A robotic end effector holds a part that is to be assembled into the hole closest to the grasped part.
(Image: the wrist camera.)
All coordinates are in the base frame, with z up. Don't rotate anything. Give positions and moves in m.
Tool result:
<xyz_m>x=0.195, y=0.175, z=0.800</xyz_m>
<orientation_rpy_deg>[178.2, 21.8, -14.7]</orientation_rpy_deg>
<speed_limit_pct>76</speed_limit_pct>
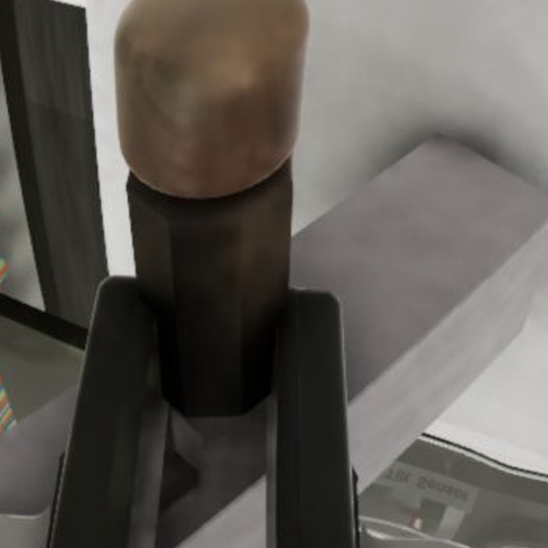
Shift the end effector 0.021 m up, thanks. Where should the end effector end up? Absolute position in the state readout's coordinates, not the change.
x=0.195, y=0.175, z=0.821
